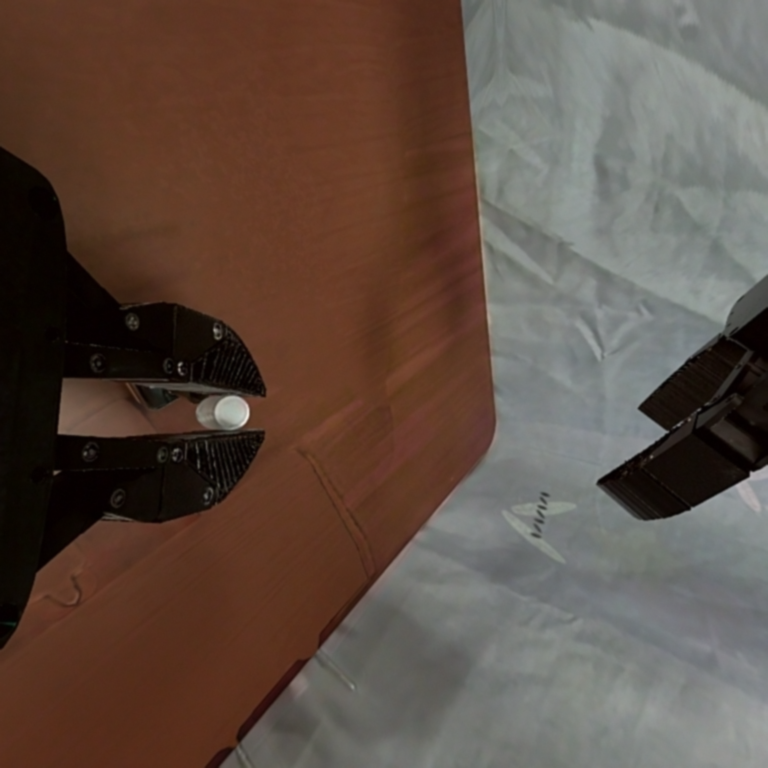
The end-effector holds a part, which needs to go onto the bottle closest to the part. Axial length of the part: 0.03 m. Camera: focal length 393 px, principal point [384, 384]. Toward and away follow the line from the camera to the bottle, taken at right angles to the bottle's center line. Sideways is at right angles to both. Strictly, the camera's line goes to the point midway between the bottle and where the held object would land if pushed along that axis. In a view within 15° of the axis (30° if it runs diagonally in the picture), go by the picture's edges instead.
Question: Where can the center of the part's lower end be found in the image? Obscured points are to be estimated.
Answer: [213, 412]
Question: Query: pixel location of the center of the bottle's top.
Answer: [198, 393]
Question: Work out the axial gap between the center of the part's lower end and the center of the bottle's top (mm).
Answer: 16 mm
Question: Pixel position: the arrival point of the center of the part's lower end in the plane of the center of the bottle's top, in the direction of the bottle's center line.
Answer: [199, 405]
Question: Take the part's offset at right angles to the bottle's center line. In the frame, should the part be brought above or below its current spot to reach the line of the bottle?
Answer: Above
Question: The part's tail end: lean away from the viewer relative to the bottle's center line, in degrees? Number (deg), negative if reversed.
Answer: -16
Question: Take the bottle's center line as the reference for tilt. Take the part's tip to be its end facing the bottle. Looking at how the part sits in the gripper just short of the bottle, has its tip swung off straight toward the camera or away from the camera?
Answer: Its tip has swung 16° away from the camera.
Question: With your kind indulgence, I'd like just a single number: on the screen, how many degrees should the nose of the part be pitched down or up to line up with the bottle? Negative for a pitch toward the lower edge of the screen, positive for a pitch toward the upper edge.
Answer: +7°
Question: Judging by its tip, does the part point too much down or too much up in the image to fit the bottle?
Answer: down
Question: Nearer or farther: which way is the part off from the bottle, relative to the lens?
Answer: Farther
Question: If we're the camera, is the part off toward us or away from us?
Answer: away from us
